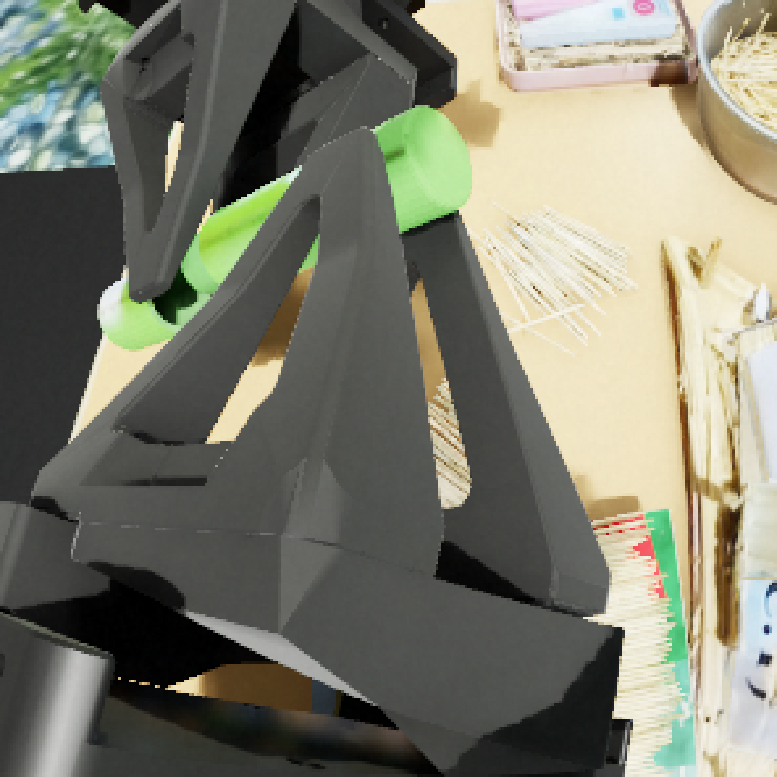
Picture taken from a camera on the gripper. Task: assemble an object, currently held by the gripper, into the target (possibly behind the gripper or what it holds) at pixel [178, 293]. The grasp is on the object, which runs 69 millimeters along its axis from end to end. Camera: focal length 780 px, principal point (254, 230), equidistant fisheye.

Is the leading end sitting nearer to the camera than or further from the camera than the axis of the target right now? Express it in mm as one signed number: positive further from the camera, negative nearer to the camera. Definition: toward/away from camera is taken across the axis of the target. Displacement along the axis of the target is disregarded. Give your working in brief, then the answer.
Leading end at (206, 263), target at (178, 293)
Gap along the axis ≈ 12.1 mm
Pushed straight in, it lands at (178, 277)
Its miss has a component of 7.5 px further from the camera
Scale that way ≈ 3.35 px/mm
Offset = 7.5 / 3.35 = 2.2 mm
Final answer: 2.2

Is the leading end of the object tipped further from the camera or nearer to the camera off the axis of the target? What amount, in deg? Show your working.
Leading end at (206, 263)
50 mm back along its center line: (365, 190)
If it were straight, that would be at (360, 188)
The difference has a component of 3.3 px further from the camera
At about 3.37 px/mm, that's 3.3 / 3.37 = 1.0 mm
Its tail end leans asin(1.0 / 50) = 1° that way, so its leading end points nearer to the camera
Final answer: nearer, 1°

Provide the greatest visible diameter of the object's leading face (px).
64 px

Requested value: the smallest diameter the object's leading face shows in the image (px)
49 px

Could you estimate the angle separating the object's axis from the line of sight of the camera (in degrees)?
40°

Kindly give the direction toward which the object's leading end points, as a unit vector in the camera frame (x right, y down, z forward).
[-0.63, 0.30, 0.72]

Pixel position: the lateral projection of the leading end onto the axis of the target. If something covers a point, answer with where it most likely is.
(206, 280)
